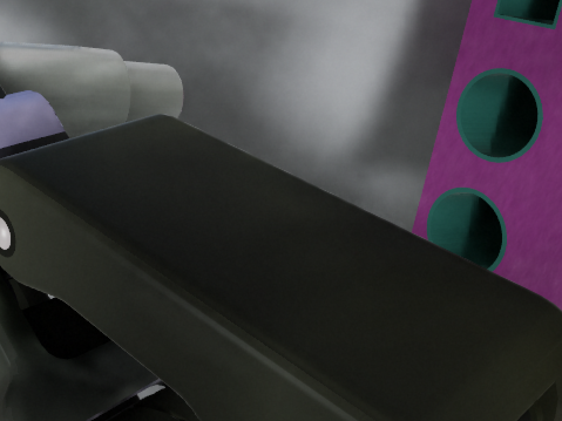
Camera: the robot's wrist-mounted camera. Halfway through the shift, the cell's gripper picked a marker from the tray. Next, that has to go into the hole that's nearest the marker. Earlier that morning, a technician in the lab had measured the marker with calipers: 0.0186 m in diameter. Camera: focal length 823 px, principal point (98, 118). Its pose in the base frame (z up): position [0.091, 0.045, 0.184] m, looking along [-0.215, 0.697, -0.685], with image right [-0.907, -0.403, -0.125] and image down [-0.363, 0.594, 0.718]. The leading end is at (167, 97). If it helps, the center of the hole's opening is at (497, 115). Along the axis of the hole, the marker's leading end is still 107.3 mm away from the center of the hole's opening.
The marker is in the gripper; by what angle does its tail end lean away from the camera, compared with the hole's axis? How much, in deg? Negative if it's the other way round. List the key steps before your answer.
If it were straight, the marker would be seen about 56° from end-on
It's seen about 56° from end-on
Its tail end leans 56 - 56 = 0°
Answer: 0

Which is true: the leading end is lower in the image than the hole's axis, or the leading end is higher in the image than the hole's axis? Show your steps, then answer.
Leading end at (167, 97), hole at (497, 115)
Gap along the axis ≈ 107.3 mm
Pushed straight in, it lands at (497, 107)
Its miss has a component of 8.3 px toward the top of the picture
Scale that way ≈ 3.71 px/mm
Offset = 8.3 / 3.71 = 2.2 mm
Answer: Higher

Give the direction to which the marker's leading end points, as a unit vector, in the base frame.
[-0.90, -0.01, -0.43]

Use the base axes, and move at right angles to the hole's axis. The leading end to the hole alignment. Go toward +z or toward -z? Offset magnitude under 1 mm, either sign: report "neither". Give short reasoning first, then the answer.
Move toward the bottom of the picture ≈ 2.2 mm, along [-0.34, 0.62, 0.71]
Move further from the camera ≈ -0.1 mm, along [0.27, 0.79, -0.56]
z: 2.2 × 0.71 + -0.1 × -0.56 = 1.6 mm
Answer: +z

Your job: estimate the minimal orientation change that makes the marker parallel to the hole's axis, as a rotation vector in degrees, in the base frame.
[0, 0, -1]

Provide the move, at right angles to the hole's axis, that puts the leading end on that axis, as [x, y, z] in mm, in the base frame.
[-0.8, 1.3, 1.6]

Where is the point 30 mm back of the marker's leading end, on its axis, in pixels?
(33, 93)

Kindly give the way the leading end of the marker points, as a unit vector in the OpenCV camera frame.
[0.88, 0.01, 0.48]

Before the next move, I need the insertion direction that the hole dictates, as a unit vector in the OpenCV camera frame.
[0.87, 0.01, 0.49]
